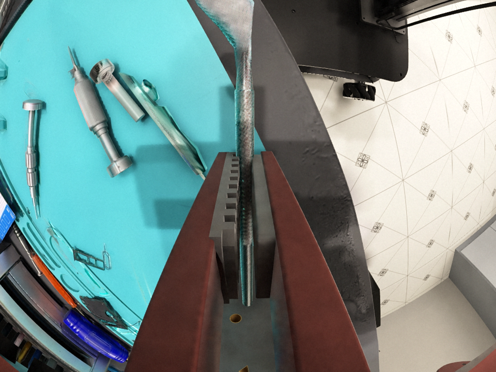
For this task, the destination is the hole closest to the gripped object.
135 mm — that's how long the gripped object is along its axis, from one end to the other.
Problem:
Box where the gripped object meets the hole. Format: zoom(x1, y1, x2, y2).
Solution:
zoom(210, 240, 310, 340)
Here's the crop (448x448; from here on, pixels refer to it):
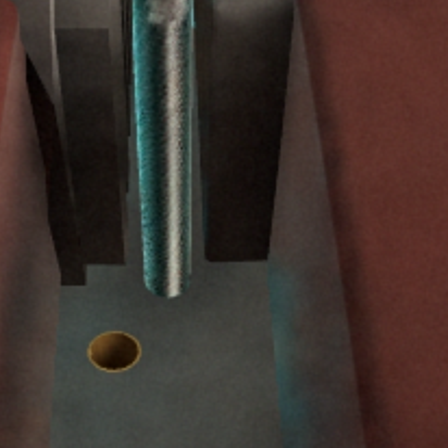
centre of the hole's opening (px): [114, 351]
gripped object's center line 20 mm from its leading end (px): [165, 183]
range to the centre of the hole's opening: 13.5 cm
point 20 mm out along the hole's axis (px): [103, 259]
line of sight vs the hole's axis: 34°
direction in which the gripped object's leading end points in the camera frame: [0.01, 0.88, 0.47]
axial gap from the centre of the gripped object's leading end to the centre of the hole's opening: 15.3 mm
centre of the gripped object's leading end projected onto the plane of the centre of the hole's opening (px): [170, 350]

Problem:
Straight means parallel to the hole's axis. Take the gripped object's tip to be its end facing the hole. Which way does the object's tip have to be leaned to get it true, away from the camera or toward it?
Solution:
Toward

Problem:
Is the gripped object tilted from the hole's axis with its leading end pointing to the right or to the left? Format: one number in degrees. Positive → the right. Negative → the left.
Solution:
0
